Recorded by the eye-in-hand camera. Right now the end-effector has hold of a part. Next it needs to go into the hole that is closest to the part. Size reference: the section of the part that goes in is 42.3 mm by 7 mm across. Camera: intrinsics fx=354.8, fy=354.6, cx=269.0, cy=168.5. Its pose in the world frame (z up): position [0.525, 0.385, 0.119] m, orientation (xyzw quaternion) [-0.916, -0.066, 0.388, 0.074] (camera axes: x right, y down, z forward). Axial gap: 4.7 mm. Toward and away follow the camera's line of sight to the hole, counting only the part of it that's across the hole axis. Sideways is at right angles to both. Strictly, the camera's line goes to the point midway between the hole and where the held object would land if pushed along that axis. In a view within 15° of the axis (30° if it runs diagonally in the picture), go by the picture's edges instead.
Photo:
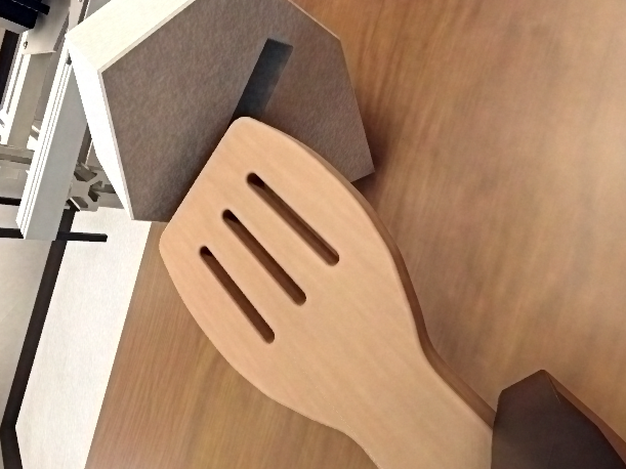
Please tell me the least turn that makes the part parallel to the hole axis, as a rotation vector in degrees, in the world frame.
[-5, -11, 8]
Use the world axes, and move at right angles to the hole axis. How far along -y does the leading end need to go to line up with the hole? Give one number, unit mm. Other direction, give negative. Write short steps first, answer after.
Move down in the image ≈ -16.4 mm, along [-0.37, -0.86, 0.35]
Move farther from the camera ≈ 1.0 mm, along [-0.14, -0.32, -0.94]
y: -16.4 × -0.86 + 1.0 × -0.32 = 13.8 mm
Answer: -13.8
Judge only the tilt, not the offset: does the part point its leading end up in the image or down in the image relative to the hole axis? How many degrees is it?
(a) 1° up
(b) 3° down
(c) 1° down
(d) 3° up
d
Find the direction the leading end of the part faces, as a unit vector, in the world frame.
[-0.84, 0.51, 0.21]
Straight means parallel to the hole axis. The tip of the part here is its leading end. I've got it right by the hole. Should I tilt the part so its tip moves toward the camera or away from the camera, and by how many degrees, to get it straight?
Tip away from the camera, 14°
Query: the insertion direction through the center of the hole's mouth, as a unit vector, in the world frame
[-0.92, 0.40, 0.00]
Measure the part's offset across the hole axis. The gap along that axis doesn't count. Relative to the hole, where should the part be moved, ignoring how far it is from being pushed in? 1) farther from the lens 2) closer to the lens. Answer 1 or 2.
1
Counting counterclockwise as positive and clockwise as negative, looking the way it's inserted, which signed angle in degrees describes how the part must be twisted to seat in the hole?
4°
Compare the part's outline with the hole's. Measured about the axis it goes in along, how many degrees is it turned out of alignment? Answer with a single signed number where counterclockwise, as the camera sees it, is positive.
-4 degrees
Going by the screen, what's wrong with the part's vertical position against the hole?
It's low
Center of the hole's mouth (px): (243, 124)
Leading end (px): (204, 181)
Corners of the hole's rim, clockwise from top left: (270, 31), (294, 47), (220, 202), (194, 198)
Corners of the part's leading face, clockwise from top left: (237, 112), (256, 120), (177, 239), (155, 240)
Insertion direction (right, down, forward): [-0.56, -0.45, 0.70]
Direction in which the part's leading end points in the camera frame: [-0.64, -0.59, 0.50]
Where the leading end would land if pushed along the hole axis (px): (196, 172)
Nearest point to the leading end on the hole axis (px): (253, 131)
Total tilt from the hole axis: 15°
